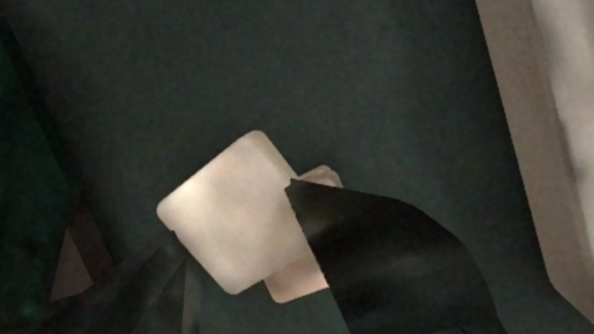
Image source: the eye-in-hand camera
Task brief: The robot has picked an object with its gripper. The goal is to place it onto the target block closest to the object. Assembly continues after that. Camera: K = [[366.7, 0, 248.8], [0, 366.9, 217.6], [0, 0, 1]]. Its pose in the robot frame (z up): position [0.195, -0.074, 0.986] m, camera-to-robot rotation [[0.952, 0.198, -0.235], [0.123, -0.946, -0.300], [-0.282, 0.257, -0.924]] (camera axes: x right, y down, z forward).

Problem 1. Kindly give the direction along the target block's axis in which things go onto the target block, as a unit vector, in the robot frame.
[0.00, 0.00, -1.00]

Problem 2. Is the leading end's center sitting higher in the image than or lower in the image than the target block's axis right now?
higher

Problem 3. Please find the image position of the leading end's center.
(250, 205)

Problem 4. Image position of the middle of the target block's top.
(300, 245)

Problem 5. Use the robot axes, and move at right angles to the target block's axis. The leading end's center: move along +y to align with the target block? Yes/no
no

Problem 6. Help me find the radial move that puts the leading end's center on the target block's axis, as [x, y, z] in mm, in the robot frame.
[19.8, -13.7, 0.0]

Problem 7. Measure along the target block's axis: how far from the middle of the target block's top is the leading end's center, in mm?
7.2 mm

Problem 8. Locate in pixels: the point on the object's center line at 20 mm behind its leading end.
(240, 222)

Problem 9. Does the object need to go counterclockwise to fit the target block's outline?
No

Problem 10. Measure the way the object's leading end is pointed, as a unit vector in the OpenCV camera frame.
[0.16, -0.31, 0.94]

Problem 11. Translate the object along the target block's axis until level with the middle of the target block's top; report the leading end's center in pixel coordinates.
(255, 200)

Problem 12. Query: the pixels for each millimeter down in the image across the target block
2.5

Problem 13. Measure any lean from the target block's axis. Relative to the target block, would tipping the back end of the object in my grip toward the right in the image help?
No

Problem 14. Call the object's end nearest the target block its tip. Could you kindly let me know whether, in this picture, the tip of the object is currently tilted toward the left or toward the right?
The tip is tilted toward the left.

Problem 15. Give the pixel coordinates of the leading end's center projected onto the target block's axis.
(297, 251)

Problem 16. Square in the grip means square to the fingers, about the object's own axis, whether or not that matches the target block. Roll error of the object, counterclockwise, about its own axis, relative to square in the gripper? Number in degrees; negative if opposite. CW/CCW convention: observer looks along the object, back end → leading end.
16

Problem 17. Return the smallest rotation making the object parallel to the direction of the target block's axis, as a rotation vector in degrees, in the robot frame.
[-2, -8, 0]
